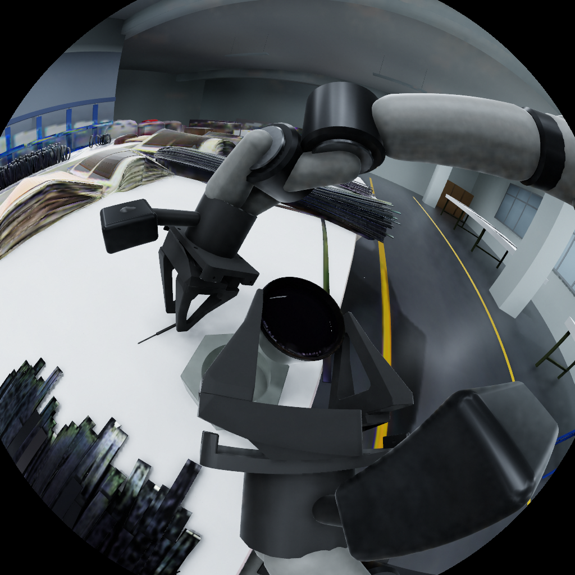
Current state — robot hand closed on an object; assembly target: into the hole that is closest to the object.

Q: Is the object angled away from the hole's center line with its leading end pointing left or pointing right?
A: left
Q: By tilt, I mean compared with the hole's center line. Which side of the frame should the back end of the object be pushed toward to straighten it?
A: Left
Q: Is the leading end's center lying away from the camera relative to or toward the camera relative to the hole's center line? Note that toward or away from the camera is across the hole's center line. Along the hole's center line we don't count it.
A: away
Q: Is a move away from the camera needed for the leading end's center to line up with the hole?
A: no
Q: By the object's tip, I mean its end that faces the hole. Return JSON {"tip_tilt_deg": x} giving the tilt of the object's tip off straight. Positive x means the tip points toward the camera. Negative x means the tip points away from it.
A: {"tip_tilt_deg": -7}
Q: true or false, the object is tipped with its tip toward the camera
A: false
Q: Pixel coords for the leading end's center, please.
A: [283, 339]
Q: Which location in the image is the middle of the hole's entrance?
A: [236, 372]
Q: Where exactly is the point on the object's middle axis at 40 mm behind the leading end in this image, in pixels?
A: [304, 314]
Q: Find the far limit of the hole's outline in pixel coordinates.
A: [243, 344]
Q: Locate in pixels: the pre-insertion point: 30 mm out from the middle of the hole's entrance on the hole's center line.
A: [237, 355]
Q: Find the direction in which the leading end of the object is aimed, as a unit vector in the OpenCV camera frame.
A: [-0.36, 0.61, 0.71]
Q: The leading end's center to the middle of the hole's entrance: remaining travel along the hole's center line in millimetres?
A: 36.5 mm
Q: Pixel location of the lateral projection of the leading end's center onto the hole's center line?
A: [237, 351]
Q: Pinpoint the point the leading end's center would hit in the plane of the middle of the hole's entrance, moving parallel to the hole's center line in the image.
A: [275, 361]
